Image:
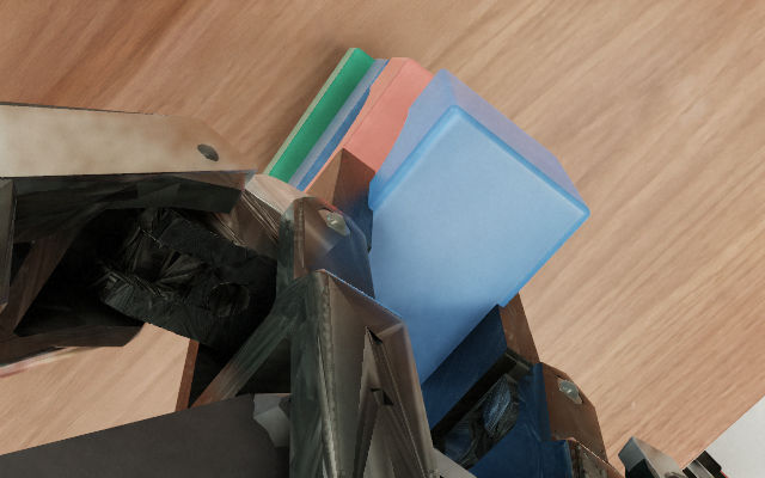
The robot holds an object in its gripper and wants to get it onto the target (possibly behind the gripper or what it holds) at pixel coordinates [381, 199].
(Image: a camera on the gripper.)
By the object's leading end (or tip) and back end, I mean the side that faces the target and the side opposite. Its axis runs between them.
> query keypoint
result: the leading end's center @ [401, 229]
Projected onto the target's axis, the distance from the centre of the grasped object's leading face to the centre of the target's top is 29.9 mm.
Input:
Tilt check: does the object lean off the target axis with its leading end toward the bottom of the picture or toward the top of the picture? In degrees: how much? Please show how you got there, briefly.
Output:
Leading end at [401, 229]
20 mm back along its center line: [402, 273]
If it were straight, that would be at [418, 254]
The difference has a component of 18.8 px toward the bottom of the picture
At about 5.56 px/mm, that's 18.8 / 5.56 = 3.4 mm
Its back end leans asin(3.4 / 20) = 10° that way, so its leading end points toward the top of the picture
=> 10 degrees up
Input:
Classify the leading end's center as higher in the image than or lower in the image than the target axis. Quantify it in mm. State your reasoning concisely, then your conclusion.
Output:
Leading end at [401, 229], target at [381, 199]
Gap along the axis ≈ 29.9 mm
Pushed straight on, it lands at [383, 202]
Its miss has a component of 2.3 px toward the bottom of the picture
Scale that way ≈ 4.22 px/mm
Offset = 2.3 / 4.22 = 0.5 mm
=> 0.5 mm lower
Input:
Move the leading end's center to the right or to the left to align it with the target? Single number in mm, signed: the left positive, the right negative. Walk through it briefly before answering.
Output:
Leading end at [401, 229], target at [381, 199]
Gap along the axis ≈ 29.9 mm
Pushed straight on, it lands at [383, 202]
Its miss has a component of 1.7 px to the right
Scale that way ≈ 4.26 px/mm
Offset = 1.7 / 4.26 = 0.4 mm
=> 0.4
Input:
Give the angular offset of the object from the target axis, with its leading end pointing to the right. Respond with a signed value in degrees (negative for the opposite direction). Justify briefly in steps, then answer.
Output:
Leading end at [401, 229]
20 mm back along its center line: [402, 273]
If it were straight, that would be at [418, 254]
The difference has a component of 15.0 px to the left
At about 5.69 px/mm, that's 15.0 / 5.69 = 2.6 mm
Its back end leans asin(2.6 / 20) = 7° that way, so its leading end points to the right
=> 7
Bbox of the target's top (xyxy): [254, 54, 509, 334]
